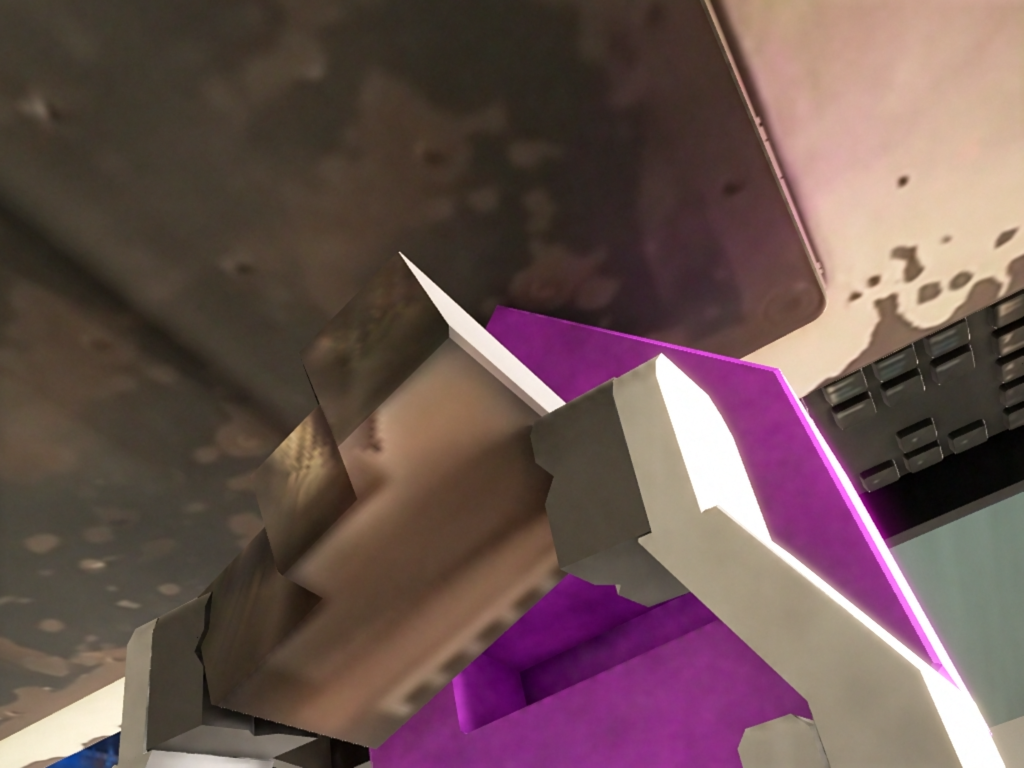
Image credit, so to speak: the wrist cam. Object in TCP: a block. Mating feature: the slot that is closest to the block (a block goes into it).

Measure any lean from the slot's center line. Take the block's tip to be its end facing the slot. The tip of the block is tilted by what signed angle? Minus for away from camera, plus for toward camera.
+3°
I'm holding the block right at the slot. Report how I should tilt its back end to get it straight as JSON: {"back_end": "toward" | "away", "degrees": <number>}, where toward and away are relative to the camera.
{"back_end": "toward", "degrees": 3}
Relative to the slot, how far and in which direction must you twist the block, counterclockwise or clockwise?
Twist it 16° clockwise.
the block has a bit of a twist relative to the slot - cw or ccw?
ccw
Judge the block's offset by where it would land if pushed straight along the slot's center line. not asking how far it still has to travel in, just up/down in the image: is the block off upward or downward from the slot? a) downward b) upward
a
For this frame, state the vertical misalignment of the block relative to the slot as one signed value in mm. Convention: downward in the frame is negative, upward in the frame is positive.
-3.1 mm
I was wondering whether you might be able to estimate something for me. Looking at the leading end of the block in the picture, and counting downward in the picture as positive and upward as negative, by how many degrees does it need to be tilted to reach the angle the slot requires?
+2°
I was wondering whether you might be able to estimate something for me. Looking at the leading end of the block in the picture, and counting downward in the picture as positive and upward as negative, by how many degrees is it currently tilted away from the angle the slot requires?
-2°
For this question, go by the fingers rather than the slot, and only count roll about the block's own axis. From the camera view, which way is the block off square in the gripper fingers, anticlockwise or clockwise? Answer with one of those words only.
anticlockwise
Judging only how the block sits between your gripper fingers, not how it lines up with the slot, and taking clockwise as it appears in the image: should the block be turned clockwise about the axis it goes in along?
Yes
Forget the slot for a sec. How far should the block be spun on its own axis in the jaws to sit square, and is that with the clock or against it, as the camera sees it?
21 degrees with the clock
